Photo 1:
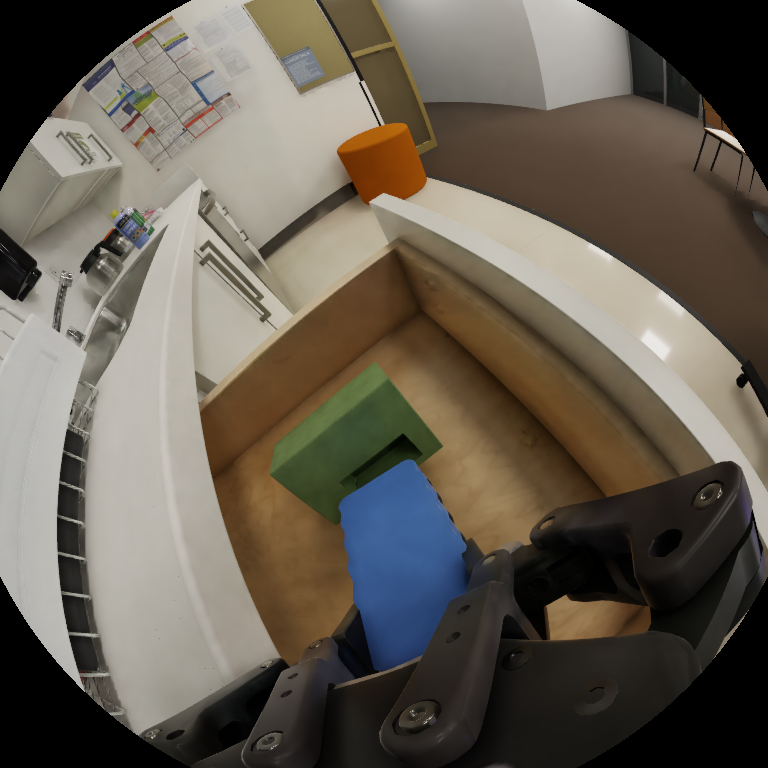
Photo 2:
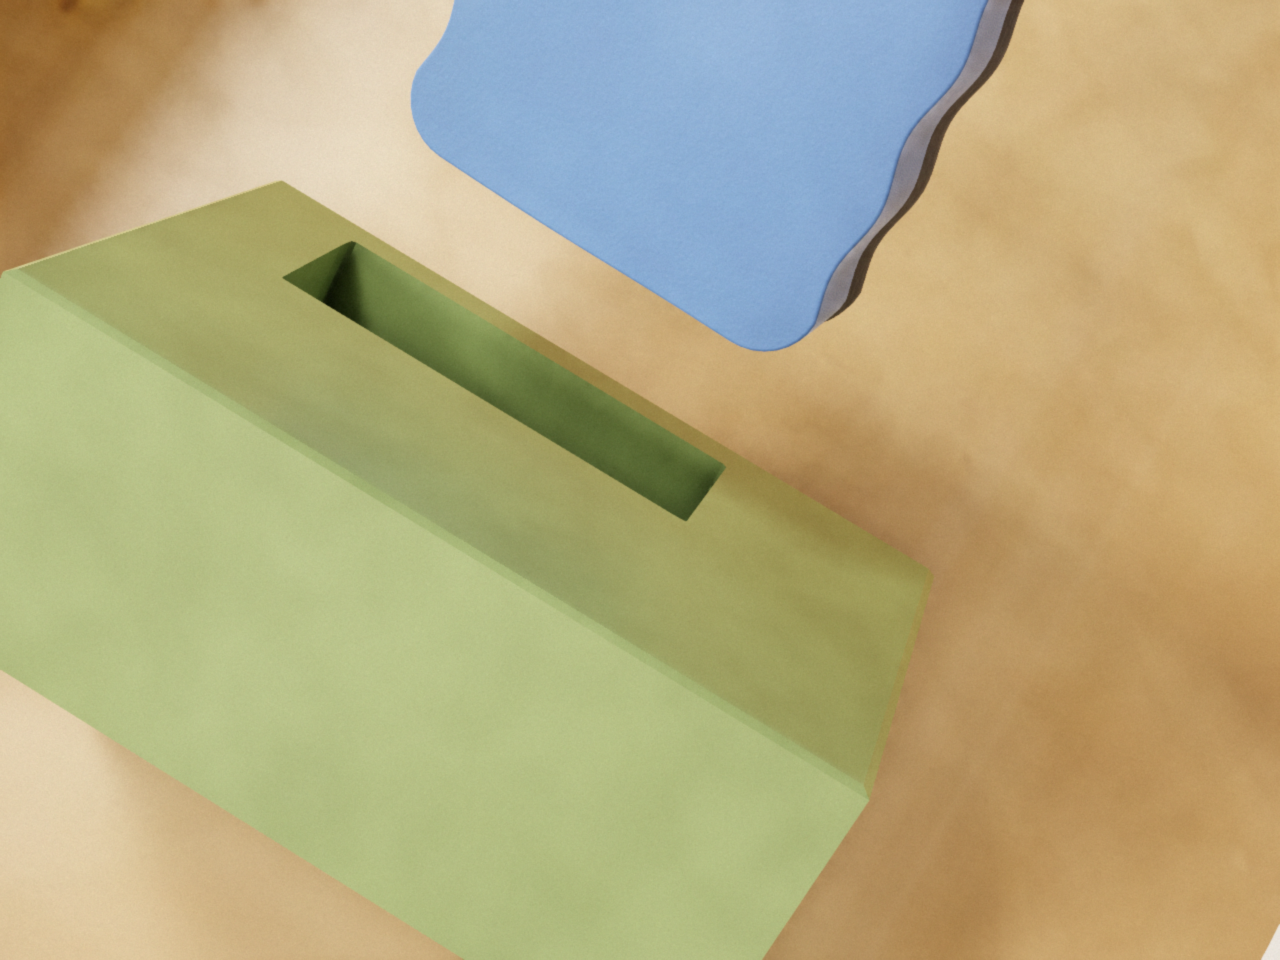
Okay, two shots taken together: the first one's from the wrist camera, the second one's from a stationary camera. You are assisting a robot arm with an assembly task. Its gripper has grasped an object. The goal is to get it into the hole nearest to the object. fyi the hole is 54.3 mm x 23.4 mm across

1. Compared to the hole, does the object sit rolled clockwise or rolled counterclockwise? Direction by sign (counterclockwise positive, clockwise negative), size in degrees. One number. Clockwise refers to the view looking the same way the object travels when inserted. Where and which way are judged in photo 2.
-6

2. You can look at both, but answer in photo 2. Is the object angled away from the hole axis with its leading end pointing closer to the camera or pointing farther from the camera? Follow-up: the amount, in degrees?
farther, 2°

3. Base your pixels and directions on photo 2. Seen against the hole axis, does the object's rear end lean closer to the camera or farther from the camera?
closer

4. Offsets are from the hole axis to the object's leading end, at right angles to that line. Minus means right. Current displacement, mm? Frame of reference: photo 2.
-3 mm

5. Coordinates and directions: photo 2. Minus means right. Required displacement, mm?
3 mm

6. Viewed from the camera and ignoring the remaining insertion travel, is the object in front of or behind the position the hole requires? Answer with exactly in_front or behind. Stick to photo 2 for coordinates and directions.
in_front

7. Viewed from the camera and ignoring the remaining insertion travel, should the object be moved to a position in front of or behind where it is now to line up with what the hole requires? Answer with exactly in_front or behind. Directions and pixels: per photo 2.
behind
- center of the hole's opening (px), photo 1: (381,468)
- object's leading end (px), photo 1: (383,489)
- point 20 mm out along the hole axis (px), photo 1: (388,487)
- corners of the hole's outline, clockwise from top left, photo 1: (338,482), (403,432), (423,454), (361,500)
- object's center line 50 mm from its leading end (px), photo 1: (405,551)
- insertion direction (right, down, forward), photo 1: [-0.23, -0.31, 0.92]
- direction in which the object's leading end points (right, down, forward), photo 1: [-0.21, -0.29, 0.93]
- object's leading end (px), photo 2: (612,236)
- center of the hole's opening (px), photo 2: (510,373)
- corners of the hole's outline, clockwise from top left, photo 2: (275,274), (352,240), (727,465), (686,522)
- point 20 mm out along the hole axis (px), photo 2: (587,228)
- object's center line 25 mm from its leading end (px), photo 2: (718,40)
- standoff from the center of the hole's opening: 21 mm
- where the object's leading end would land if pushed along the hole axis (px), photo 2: (529,390)
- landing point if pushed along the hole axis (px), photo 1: (376,470)

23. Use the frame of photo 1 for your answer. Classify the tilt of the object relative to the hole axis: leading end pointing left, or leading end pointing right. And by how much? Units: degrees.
right, 1°
